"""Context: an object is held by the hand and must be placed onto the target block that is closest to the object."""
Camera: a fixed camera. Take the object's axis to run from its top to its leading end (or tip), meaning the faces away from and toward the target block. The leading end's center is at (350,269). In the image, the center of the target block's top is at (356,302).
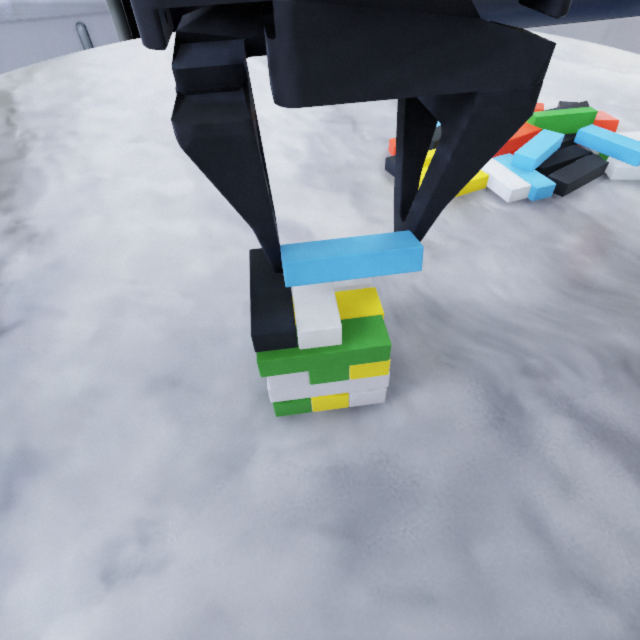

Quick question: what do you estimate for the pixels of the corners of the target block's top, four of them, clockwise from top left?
(329,291), (375,285), (385,313), (336,319)
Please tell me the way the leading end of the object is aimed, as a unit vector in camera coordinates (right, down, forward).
[0.06, 0.83, 0.55]
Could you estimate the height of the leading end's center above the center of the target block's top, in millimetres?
18
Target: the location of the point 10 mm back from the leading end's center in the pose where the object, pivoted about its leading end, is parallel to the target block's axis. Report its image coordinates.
(350,248)
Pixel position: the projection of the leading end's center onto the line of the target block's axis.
(358,269)
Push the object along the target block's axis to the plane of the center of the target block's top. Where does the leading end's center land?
(349,302)
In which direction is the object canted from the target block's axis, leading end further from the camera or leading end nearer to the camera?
Nearer
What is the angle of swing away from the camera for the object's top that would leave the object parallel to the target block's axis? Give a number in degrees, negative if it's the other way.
-13
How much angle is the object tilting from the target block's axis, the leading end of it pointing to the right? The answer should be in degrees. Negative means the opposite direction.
2
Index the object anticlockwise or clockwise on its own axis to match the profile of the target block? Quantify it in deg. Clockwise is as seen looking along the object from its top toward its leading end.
1 deg clockwise
